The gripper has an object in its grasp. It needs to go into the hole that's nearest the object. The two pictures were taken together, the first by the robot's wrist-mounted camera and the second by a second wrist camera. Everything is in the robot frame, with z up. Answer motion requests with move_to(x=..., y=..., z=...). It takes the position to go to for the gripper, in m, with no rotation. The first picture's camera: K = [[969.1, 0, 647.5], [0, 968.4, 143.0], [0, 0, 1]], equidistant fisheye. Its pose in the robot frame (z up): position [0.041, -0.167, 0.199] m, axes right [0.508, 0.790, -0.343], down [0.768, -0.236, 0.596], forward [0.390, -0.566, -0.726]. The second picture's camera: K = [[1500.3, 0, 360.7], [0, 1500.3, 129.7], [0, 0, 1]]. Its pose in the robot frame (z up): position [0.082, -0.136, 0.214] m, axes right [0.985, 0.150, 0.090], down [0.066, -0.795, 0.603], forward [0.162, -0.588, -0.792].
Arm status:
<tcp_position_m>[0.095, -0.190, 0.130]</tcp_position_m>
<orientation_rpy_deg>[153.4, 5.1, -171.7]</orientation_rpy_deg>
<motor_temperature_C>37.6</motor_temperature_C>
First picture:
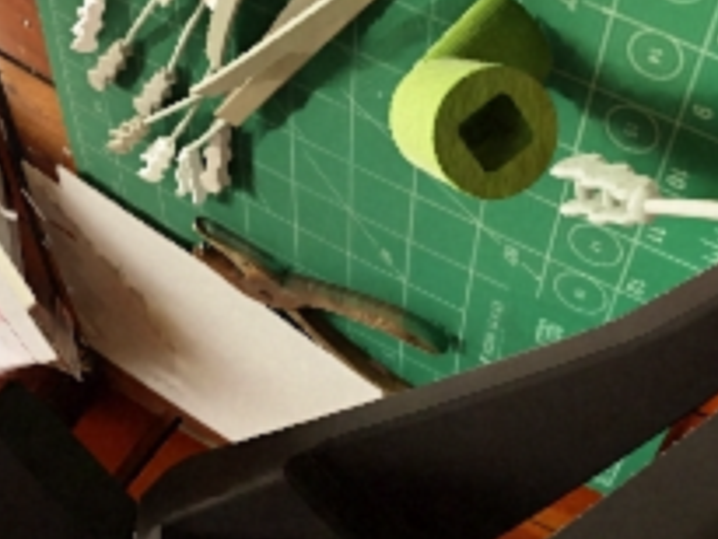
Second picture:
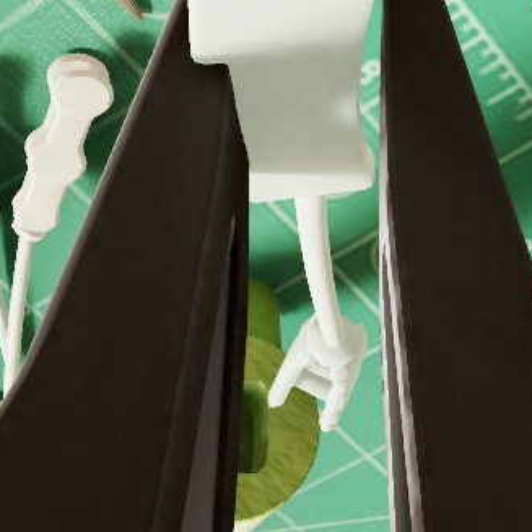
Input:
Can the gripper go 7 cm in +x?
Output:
move_to(x=0.165, y=-0.190, z=0.130)
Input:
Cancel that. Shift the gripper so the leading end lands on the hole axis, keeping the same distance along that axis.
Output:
move_to(x=0.086, y=-0.191, z=0.131)
